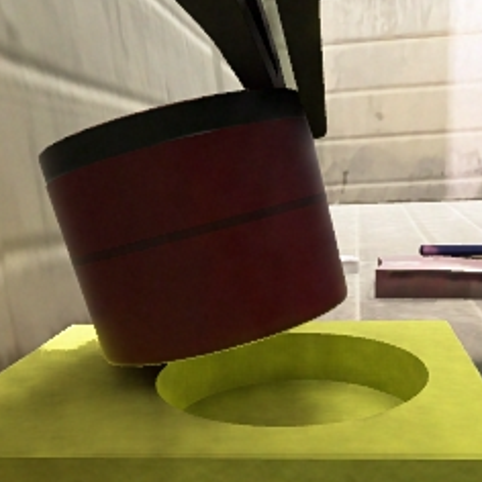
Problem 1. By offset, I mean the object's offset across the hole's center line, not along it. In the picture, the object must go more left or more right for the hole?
More right
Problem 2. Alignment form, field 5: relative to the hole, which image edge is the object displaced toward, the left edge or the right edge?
Left edge
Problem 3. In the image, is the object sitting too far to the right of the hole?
No
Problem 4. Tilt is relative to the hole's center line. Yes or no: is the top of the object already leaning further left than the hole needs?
yes
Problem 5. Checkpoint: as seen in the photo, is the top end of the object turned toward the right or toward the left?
left
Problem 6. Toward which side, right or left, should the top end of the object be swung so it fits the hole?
right
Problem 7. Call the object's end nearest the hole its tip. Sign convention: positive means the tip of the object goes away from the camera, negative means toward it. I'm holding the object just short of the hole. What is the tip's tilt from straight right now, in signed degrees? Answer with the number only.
-5
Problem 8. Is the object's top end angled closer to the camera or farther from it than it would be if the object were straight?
It's angled farther from the camera.
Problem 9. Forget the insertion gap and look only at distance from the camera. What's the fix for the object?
Move it toward the camera.
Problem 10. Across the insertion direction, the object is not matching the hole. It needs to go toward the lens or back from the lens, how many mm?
Toward the lens, 13 mm.
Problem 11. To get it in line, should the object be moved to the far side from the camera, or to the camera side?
To the camera side, 13 mm.
